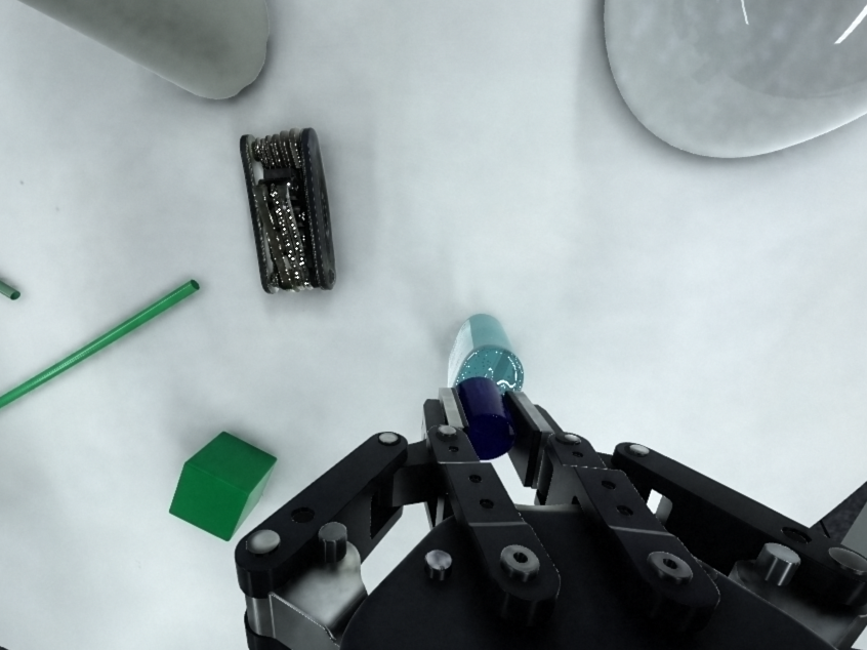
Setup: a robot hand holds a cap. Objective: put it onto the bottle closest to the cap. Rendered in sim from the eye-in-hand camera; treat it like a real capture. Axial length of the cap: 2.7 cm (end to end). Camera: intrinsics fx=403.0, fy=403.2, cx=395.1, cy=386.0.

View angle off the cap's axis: 36 degrees

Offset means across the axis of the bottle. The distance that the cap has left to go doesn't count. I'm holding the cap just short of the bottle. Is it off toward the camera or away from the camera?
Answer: It's off toward the camera.
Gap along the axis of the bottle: 0.0155 m

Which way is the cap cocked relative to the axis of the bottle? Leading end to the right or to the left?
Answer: Left

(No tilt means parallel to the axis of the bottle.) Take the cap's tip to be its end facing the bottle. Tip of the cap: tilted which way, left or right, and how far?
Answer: 3° to the left
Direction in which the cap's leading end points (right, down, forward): [0.04, -0.55, 0.83]
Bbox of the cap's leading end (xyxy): [450, 376, 502, 418]
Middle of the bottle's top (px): x=484, y=398
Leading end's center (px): x=476, y=397

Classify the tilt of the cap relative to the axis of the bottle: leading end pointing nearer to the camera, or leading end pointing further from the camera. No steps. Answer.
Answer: Nearer

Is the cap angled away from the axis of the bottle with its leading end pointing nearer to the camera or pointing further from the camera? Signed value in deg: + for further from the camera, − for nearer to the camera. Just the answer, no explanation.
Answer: -14
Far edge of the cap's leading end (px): x=479, y=418
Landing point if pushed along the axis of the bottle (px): x=474, y=385
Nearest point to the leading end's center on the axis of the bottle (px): x=486, y=411
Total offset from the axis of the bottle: 0.0078 m
